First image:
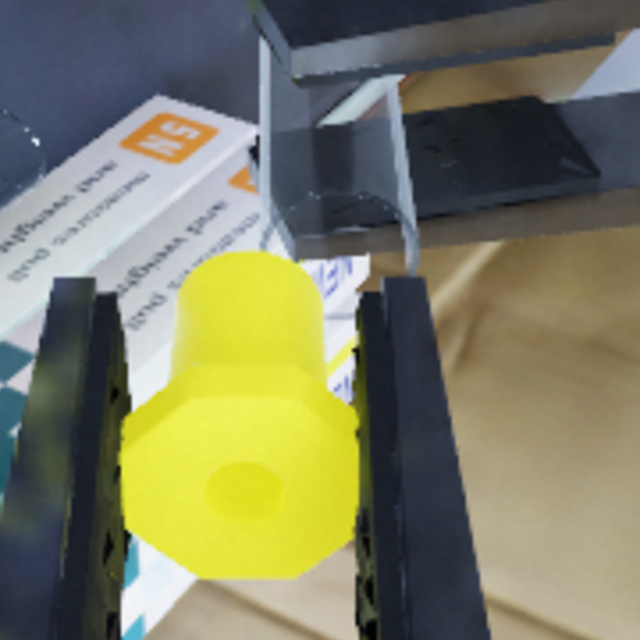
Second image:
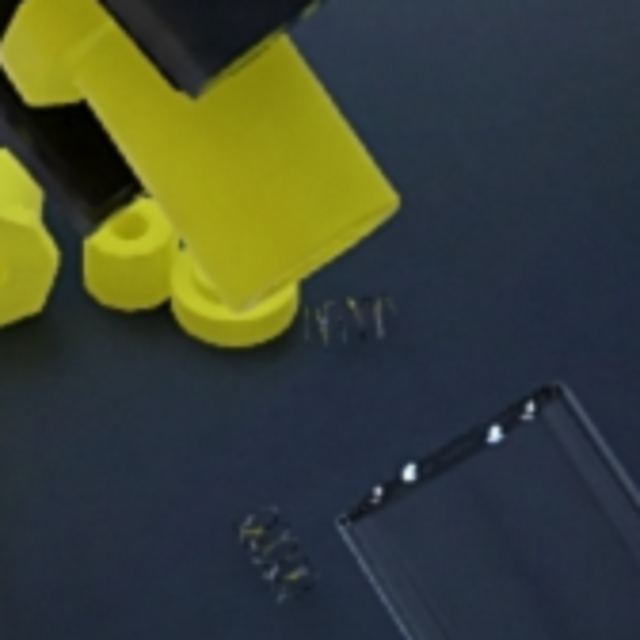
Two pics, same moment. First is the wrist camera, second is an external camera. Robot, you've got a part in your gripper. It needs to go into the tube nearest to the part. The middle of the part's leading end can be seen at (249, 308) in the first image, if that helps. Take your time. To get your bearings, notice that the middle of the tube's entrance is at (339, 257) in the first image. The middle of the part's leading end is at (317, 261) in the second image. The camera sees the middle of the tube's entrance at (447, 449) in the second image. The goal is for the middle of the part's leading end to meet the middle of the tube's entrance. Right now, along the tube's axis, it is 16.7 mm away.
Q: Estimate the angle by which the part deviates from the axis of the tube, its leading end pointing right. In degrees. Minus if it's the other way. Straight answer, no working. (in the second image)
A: +1
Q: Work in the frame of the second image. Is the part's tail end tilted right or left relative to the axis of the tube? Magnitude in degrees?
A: left, 1 degree
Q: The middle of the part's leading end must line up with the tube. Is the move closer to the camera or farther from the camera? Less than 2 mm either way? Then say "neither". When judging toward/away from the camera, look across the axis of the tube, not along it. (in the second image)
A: closer
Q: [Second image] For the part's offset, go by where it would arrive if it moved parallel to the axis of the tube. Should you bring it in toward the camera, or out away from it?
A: In toward the camera
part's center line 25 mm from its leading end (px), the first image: (245, 468)
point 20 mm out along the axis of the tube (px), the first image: (345, 363)
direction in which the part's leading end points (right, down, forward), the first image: [0.02, -0.55, 0.83]
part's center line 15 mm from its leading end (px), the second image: (211, 105)
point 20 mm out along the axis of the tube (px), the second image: (291, 209)
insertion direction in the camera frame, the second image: [0.51, 0.82, -0.26]
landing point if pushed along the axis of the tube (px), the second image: (438, 447)
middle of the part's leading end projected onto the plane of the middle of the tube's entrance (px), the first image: (251, 223)
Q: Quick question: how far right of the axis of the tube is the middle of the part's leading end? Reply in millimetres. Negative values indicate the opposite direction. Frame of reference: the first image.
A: -10.2
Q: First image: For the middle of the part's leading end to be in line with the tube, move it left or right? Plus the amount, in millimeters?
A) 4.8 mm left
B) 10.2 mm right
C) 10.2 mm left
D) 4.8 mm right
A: B
